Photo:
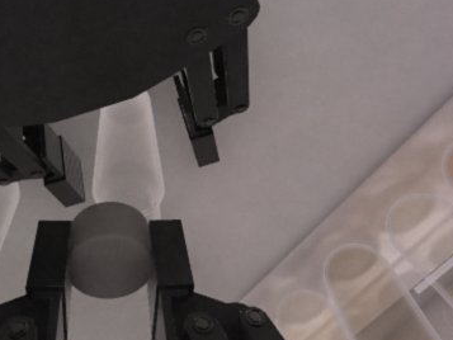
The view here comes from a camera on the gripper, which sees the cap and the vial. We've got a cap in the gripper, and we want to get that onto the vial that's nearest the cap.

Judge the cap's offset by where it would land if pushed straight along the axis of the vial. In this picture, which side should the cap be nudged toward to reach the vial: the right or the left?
It should be nudged toward the right.
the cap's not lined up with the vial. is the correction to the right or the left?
to the right
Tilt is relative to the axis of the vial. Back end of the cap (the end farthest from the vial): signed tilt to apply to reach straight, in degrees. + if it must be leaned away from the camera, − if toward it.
-4°
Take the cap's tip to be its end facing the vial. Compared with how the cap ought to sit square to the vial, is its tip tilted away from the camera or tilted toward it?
Toward it
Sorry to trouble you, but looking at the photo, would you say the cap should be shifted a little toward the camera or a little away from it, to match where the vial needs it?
toward
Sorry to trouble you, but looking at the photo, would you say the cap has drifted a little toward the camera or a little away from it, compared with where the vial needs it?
away
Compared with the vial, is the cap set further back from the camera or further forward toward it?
Further back
